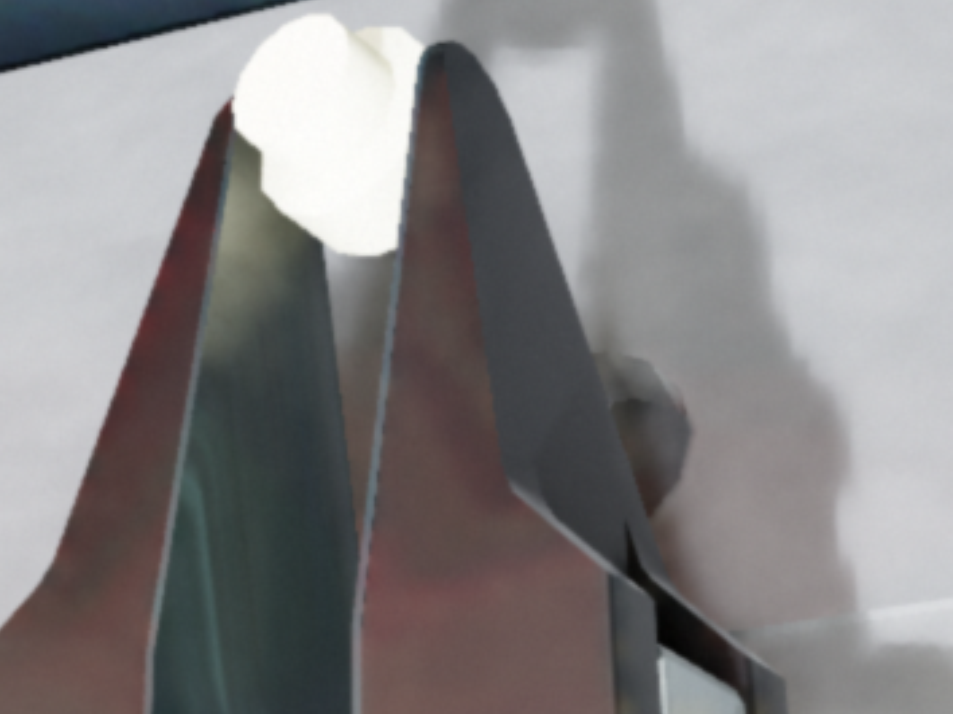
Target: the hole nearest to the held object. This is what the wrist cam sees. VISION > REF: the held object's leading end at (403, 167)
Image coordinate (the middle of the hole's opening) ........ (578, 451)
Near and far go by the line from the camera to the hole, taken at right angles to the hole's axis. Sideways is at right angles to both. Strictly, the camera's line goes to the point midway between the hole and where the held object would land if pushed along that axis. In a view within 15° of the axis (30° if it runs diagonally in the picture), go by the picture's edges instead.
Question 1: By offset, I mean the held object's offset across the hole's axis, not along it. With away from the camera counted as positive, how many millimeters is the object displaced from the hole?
-5 mm

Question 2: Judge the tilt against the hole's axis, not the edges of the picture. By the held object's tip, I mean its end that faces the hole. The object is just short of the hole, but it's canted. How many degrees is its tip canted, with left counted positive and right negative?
-14.7°

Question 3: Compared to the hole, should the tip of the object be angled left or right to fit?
Left.
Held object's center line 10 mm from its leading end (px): (289, 77)
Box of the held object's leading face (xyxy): [320, 76, 490, 262]
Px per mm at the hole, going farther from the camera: 11.7
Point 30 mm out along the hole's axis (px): (402, 177)
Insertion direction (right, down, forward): [0.35, 0.66, 0.67]
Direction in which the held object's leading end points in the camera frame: [0.57, 0.52, 0.64]
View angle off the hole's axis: 39.1°
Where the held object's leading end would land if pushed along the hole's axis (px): (614, 497)
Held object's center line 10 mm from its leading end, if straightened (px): (329, 51)
